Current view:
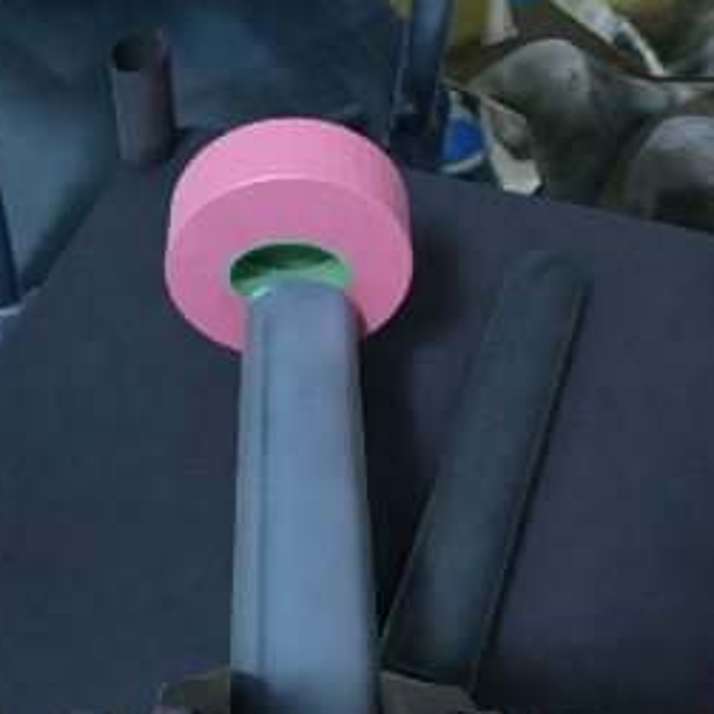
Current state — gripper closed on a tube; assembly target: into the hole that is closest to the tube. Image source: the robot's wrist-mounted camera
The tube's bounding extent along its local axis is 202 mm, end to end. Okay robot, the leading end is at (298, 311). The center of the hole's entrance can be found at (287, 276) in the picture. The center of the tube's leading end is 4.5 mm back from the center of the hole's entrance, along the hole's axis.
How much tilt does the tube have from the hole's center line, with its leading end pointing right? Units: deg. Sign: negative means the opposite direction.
-1
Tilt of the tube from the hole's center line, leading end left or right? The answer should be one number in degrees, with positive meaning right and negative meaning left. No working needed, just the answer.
-1
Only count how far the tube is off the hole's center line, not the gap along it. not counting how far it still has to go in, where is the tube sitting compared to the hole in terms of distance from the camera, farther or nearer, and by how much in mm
farther, 10 mm
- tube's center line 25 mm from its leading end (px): (299, 364)
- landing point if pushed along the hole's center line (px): (298, 301)
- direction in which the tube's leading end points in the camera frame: [0.07, -0.72, 0.69]
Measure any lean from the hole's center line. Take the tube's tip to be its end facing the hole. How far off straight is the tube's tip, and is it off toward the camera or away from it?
9°, away from the camera
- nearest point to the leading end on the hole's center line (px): (287, 287)
